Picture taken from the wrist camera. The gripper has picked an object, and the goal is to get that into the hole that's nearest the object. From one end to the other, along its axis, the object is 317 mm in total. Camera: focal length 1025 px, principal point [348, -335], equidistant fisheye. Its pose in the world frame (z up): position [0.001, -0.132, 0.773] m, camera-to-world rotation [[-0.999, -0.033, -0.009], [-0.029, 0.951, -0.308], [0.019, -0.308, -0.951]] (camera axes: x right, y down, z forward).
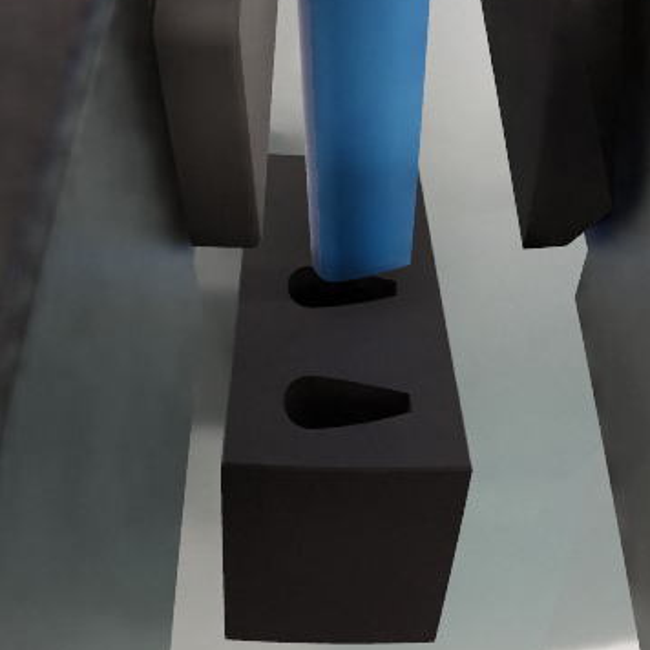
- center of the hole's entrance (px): [342, 287]
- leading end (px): [360, 257]
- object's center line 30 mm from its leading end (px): [361, 126]
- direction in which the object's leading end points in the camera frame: [0.00, 0.89, 0.45]
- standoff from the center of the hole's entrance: 6.9 mm
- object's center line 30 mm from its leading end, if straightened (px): [375, 66]
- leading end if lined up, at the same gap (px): [344, 250]
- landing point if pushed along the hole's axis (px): [357, 295]
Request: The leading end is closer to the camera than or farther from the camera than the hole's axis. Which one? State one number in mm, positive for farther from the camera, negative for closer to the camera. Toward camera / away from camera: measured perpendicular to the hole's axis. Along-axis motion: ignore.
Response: -1.5
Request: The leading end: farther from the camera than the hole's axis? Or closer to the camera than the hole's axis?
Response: closer
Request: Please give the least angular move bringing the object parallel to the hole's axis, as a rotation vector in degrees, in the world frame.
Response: [22, -2, -3]
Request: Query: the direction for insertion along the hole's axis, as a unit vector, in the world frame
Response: [0.02, 0.92, -0.38]
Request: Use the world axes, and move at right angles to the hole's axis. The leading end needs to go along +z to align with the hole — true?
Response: no
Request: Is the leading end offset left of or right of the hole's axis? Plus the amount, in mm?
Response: right, 2.2 mm
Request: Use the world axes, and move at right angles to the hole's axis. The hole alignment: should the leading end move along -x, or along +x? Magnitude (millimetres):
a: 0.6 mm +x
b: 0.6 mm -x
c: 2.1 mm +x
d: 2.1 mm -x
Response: c
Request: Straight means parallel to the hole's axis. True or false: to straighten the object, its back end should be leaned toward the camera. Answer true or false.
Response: false
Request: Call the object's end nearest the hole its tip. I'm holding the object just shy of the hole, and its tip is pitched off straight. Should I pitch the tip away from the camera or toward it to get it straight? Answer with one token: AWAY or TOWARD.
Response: TOWARD
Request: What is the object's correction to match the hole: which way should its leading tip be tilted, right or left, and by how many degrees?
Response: Left, 2.2 degrees
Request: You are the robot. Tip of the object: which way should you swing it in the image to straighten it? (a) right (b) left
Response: b
